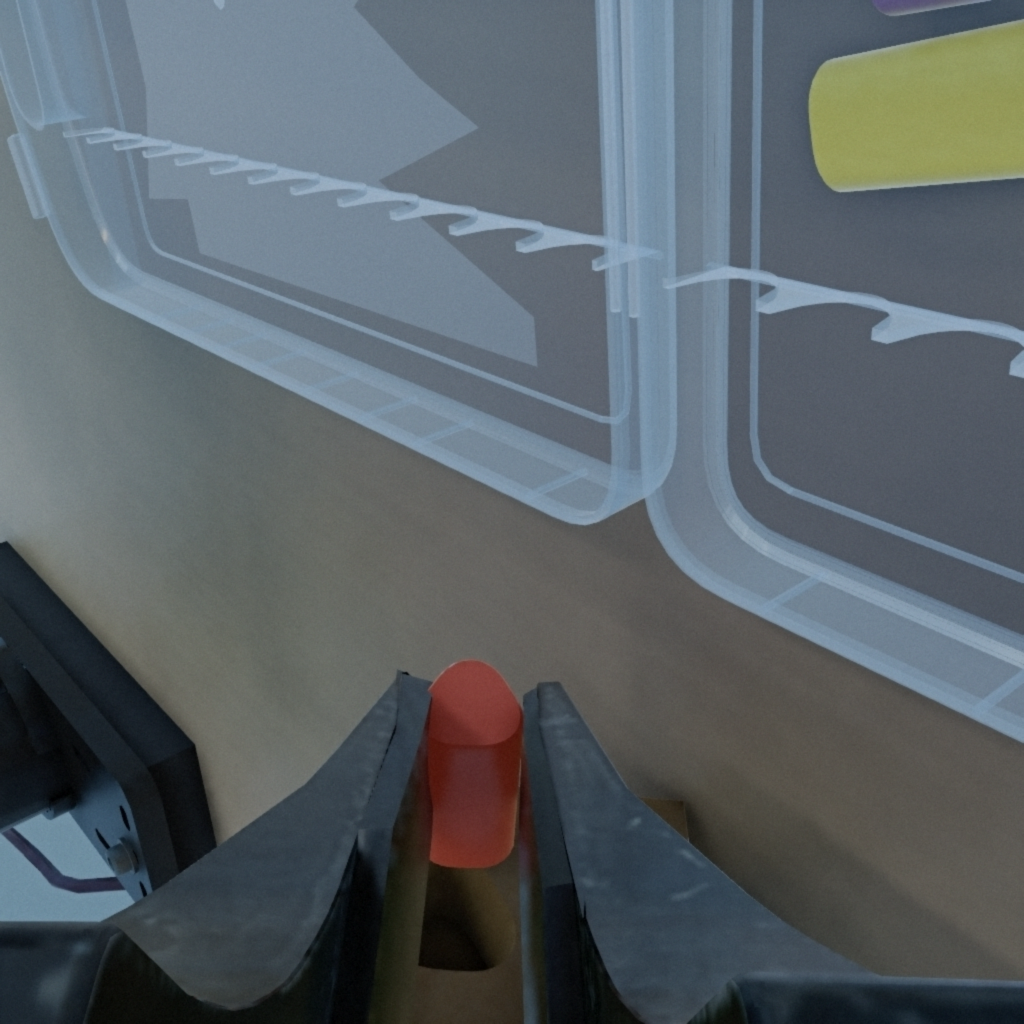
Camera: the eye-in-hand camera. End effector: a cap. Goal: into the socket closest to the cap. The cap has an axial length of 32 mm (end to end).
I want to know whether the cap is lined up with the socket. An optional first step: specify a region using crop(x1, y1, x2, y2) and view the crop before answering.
crop(230, 504, 750, 1024)
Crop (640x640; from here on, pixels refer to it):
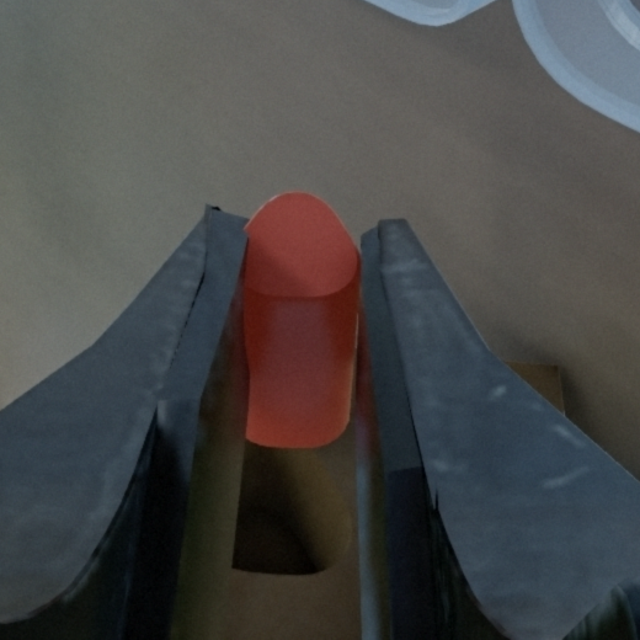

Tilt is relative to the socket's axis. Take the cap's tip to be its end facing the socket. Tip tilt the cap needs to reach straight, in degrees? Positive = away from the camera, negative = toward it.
-8°

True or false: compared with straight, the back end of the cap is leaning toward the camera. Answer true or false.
true

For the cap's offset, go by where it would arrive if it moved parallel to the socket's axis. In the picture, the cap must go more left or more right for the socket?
More right

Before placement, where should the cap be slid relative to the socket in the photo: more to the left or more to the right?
It should be slid more to the right.

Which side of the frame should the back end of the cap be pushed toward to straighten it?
Right

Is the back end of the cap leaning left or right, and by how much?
Left, 5°

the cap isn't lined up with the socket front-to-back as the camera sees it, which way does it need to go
forward, toward the camera
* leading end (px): [291, 399]
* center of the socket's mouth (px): [274, 507]
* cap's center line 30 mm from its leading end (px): [295, 260]
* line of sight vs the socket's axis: 29°
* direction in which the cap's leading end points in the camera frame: [-0.04, 0.64, 0.77]

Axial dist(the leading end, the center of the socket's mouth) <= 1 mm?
no
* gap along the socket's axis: 16.6 mm
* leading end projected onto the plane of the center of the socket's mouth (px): [273, 477]
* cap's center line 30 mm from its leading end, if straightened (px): [330, 228]
